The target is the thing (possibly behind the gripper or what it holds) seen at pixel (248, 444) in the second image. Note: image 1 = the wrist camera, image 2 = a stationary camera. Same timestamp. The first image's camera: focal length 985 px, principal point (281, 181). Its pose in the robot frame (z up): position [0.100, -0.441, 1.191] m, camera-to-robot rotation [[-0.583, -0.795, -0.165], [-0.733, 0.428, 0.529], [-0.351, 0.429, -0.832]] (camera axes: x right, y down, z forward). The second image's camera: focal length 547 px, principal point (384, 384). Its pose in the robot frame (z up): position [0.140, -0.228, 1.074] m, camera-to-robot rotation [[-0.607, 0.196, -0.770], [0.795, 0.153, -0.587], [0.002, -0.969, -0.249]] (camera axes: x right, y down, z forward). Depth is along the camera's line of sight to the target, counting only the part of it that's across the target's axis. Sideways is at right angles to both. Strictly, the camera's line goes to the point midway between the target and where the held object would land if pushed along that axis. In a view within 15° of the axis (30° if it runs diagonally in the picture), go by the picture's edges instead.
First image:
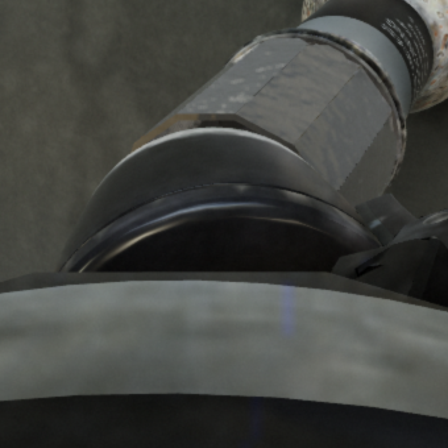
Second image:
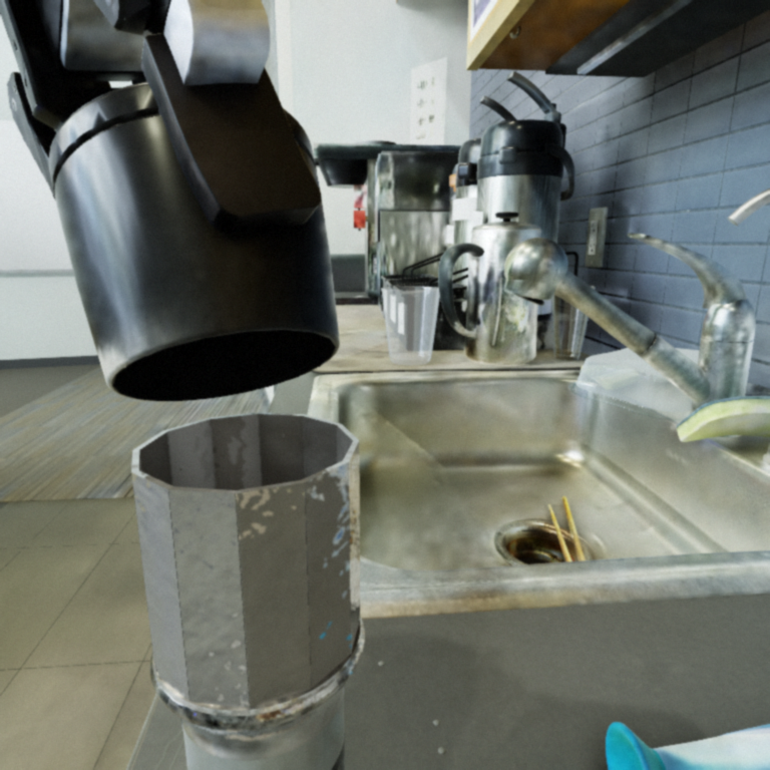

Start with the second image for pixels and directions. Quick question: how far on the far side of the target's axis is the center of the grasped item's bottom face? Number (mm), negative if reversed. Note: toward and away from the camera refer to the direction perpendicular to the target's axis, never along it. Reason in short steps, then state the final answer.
The second image: leading end at (231, 371), target at (248, 444)
The first image: leading end at (212, 253), target at (225, 222)
Let g be the gap along the axis, d the offset away from the second image's camera, and s the offset to the right in the second image
s ≈ -2.6 mm
In the second image it looks 16.7 mm out along the axis: 0.94 g + 0.34 d = 16.7
In the first image it looks 1.9 mm across the axis (right is positive): 0.8 d + 0.61 s = 1.9
Solving: g = 16.2 mm, d = 4.4 mm
Final answer: 4.4

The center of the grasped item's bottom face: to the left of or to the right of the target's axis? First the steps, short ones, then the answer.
Leading end at (231, 371), target at (248, 444)
Gap along the axis ≈ 16.2 mm
Pushed straight on, it lands at (236, 439)
Its miss has a component of 11.9 px left
Scale that way ≈ 4.54 px/mm
Offset = 11.9 / 4.54 = 2.6 mm
Final answer: Left

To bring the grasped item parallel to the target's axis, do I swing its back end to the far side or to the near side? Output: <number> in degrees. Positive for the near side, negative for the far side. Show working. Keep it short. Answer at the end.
If it were straight, the grasped item would be seen about 77° from end-on
It's seen about 105° from end-on
Its back end leans 105 - 77 = 28° to the far side, so its leading end points to the near side
Final answer: 28

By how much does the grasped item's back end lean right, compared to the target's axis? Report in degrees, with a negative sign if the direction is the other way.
-7
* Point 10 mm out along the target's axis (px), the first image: (205, 245)
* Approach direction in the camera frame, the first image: [0.35, -0.43, 0.83]
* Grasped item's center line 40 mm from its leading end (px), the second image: (199, 210)
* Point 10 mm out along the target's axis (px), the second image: (245, 402)
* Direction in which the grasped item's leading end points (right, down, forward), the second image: [0.24, 0.96, -0.18]
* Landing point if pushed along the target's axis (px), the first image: (244, 214)

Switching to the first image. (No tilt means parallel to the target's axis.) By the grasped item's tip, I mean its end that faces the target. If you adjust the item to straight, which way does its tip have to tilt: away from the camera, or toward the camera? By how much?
Toward the camera, 23 degrees

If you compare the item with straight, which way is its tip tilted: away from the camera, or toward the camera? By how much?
Away from the camera, 23 degrees
